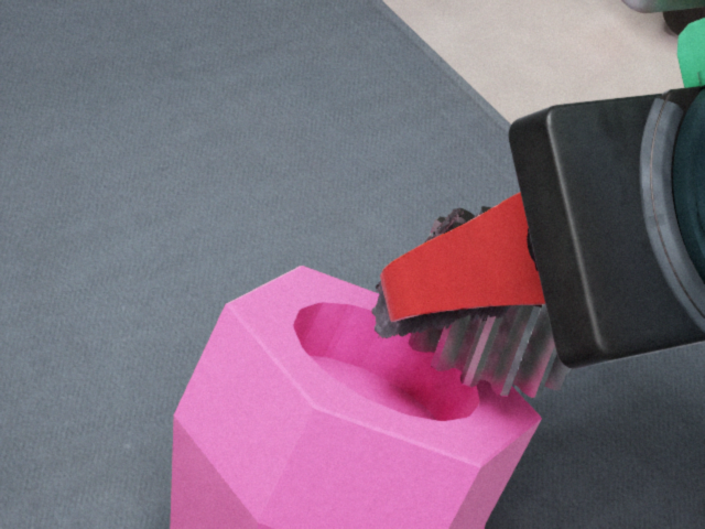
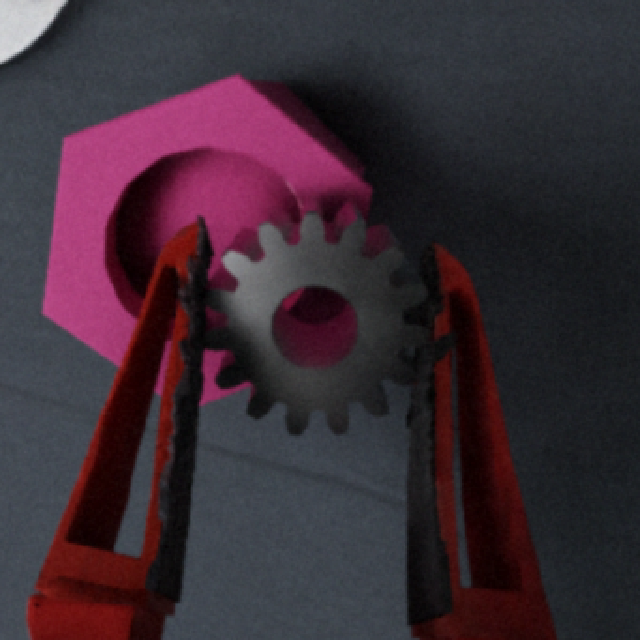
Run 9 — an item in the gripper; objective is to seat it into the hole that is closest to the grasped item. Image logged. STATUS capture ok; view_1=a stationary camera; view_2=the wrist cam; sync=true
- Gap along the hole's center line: 8.2 mm
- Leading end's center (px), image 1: [486, 345]
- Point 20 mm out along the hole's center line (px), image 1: [423, 288]
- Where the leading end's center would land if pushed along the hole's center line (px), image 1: [471, 374]
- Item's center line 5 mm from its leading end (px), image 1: [492, 328]
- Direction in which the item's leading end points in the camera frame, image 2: [0.03, -0.14, 0.99]
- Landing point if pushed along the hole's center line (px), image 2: [309, 280]
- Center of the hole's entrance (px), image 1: [387, 360]
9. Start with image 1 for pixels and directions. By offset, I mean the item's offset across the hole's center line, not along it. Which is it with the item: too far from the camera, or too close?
Too far from the camera, 14.9 mm.
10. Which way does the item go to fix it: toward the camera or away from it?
Toward the camera, 14.9 mm.
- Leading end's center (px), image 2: [314, 291]
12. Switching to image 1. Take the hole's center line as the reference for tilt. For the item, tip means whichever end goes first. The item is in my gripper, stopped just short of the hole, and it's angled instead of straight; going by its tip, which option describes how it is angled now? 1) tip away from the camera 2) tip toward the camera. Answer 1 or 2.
1
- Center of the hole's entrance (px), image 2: [210, 250]
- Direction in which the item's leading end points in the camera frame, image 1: [-0.28, 0.83, 0.48]
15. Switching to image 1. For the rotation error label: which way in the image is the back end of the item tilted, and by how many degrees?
Left, 6.3°
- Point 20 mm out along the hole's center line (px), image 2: [209, 273]
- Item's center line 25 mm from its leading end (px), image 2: [314, 327]
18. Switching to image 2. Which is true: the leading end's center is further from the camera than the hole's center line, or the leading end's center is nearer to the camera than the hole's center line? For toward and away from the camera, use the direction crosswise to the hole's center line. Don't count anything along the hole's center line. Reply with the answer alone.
Further
